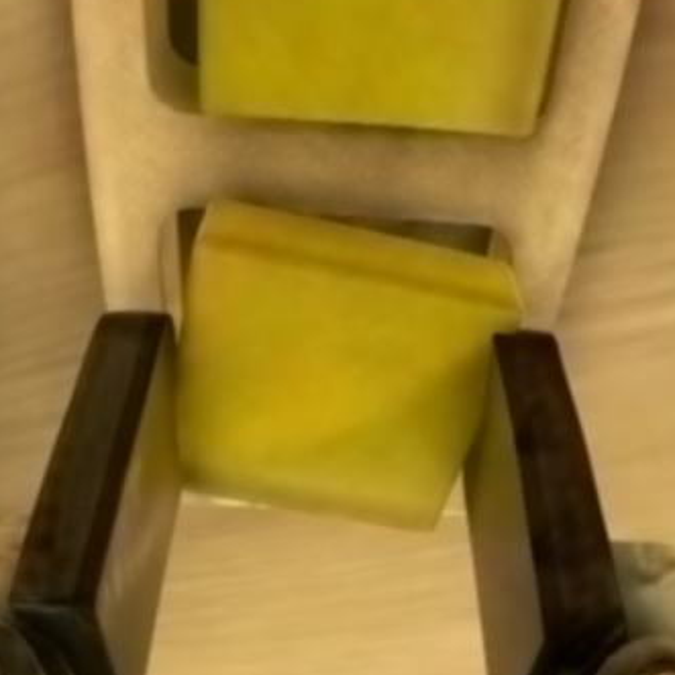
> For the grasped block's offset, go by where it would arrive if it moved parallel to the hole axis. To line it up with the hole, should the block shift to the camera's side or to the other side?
the other side
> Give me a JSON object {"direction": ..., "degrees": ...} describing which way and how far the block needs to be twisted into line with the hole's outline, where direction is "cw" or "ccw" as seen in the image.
{"direction": "ccw", "degrees": 9}
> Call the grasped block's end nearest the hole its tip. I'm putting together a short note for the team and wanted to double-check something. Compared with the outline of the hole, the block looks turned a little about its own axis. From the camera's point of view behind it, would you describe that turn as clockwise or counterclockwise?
Clockwise
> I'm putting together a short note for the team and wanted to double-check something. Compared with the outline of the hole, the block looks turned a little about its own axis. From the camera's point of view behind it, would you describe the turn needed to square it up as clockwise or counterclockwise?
Counterclockwise
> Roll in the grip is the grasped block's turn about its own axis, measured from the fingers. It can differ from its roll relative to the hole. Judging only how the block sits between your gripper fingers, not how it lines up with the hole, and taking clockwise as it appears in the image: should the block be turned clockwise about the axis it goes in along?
No
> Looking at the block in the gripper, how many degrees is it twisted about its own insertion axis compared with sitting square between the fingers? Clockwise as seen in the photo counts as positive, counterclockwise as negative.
11°
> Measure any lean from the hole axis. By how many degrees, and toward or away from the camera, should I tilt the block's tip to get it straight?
7 degrees, toward the camera.
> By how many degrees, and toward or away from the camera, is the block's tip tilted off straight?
7 degrees, away from the camera.
